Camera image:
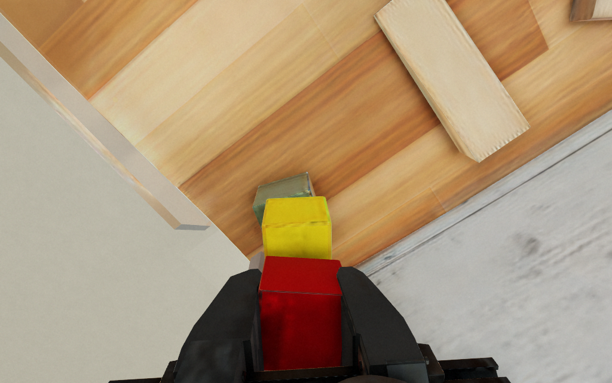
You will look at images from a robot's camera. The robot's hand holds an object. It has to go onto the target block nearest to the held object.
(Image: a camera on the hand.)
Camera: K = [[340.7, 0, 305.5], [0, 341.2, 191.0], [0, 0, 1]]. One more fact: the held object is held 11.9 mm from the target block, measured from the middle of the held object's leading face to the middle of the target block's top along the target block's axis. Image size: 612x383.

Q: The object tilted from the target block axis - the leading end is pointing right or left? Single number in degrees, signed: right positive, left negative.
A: 0
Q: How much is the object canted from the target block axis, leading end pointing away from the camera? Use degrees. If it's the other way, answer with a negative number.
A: 11
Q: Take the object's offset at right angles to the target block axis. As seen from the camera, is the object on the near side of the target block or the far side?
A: far
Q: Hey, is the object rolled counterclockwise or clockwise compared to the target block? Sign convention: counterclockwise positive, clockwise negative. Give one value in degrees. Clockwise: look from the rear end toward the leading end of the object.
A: -7
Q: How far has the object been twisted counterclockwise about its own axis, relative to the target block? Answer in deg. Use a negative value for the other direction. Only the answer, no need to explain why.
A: -7
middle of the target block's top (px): (298, 254)
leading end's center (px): (300, 290)
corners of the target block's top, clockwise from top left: (261, 225), (332, 222), (332, 281), (266, 284)
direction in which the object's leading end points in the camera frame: [-0.03, -0.19, 0.98]
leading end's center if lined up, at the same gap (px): (298, 271)
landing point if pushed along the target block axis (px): (299, 272)
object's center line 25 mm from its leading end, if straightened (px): (301, 338)
